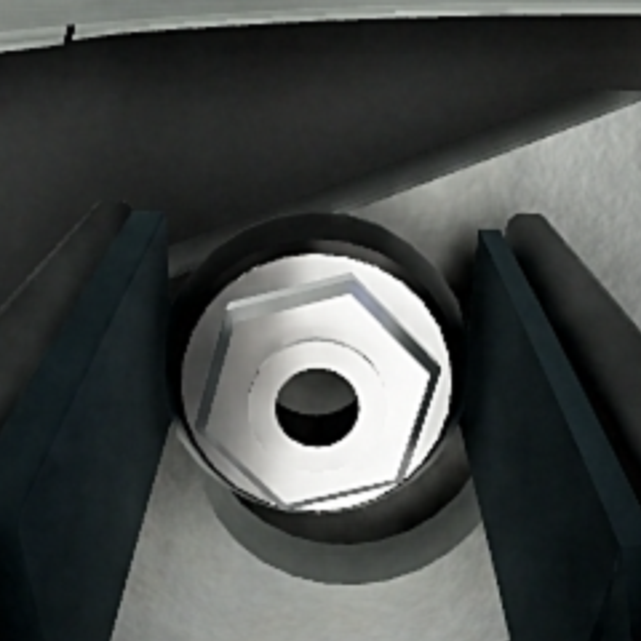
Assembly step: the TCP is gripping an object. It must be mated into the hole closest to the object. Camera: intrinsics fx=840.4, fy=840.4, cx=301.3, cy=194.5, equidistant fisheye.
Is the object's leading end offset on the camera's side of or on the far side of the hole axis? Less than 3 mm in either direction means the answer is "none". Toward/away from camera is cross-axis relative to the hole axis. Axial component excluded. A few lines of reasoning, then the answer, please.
Leading end at [315, 360], hole at [356, 456]
Gap along the axis ≈ 2.0 mm
Pushed straight in, it lands at [314, 353]
Its miss has a component of 107.5 px towards the camera
Scale that way ≈ 8.86 px/mm
Offset = 107.5 / 8.86 = 12.1 mm
Answer: Camera's side

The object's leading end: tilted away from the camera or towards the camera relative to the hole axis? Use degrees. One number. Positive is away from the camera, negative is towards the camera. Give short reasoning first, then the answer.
If it were straight, the object would be seen about 19° from end-on
It's seen about 15° from end-on
Its rear end leans 19 - 15 = 4° towards the camera, so its leading end points away from the camera
Answer: +4

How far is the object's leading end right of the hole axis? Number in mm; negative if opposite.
-2.7
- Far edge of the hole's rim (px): [373, 583]
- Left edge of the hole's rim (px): [200, 476]
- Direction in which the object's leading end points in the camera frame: [0.00, -0.07, 1.00]
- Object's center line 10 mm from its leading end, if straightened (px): [318, 397]
